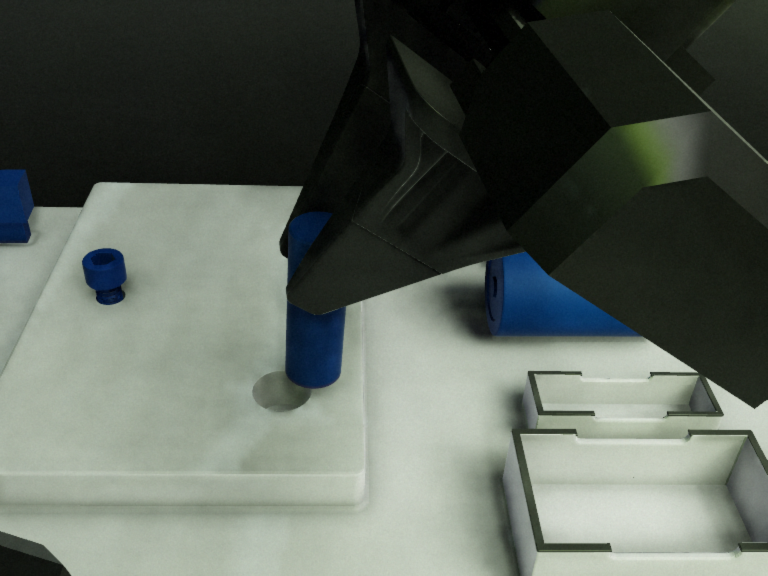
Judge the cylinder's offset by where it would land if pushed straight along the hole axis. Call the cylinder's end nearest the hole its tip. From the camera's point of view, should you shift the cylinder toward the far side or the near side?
The near side
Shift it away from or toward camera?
Toward
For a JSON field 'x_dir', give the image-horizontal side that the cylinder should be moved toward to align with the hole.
left
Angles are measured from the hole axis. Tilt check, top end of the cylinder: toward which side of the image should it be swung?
Left
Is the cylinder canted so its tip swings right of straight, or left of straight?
Left
